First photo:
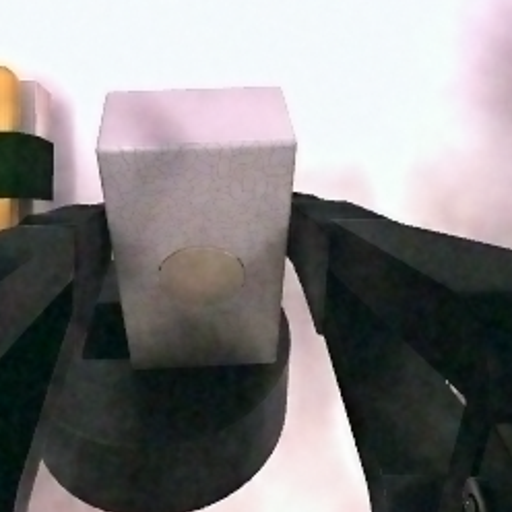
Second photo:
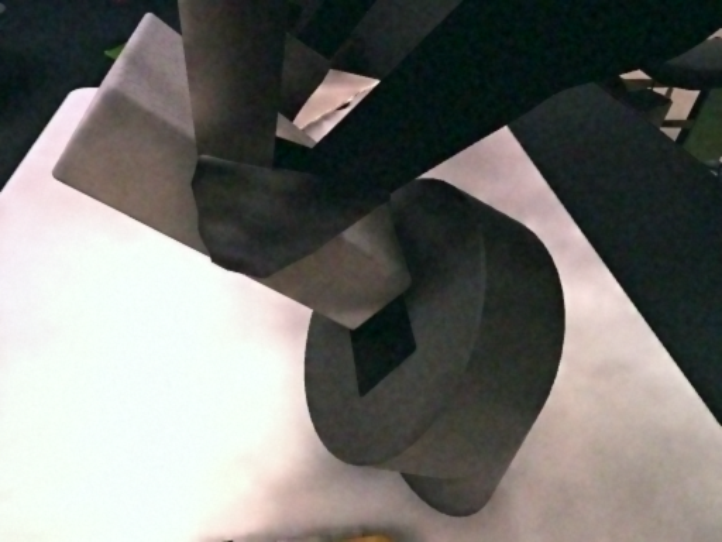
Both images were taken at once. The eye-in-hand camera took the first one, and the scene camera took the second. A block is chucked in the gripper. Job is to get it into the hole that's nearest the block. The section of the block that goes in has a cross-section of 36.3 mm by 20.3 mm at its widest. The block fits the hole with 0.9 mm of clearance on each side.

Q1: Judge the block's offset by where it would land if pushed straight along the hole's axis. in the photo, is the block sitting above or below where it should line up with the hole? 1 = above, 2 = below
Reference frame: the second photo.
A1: 1

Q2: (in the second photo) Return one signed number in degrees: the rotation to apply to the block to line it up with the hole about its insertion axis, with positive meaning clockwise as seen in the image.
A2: 1.6

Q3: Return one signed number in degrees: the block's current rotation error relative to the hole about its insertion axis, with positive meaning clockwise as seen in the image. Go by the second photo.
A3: -1.6

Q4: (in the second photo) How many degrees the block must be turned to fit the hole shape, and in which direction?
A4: 1.6° clockwise

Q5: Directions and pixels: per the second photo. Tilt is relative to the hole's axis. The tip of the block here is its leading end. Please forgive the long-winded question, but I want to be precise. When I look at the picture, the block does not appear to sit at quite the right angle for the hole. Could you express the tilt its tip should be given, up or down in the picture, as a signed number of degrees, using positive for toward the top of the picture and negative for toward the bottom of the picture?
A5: +8.6°

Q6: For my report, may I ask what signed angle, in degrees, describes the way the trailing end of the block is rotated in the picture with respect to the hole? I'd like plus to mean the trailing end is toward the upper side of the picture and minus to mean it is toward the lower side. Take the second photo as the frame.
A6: +8.6°

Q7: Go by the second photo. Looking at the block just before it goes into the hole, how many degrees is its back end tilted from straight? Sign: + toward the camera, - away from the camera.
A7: +7.1°

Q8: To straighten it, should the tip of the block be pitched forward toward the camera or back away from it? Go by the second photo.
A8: The tip should be pitched forward toward the camera.

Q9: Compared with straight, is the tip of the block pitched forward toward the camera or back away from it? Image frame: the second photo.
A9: The tip is pitched back away from the camera.

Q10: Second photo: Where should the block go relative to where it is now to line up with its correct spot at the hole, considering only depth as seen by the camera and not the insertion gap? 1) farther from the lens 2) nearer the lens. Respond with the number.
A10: 2

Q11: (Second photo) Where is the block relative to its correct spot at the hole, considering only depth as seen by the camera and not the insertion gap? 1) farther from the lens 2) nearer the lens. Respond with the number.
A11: 1

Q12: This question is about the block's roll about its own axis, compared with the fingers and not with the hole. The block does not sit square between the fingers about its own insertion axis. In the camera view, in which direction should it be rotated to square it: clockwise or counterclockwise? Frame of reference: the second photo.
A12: Clockwise

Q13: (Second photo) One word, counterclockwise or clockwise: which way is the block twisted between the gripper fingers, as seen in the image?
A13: counterclockwise
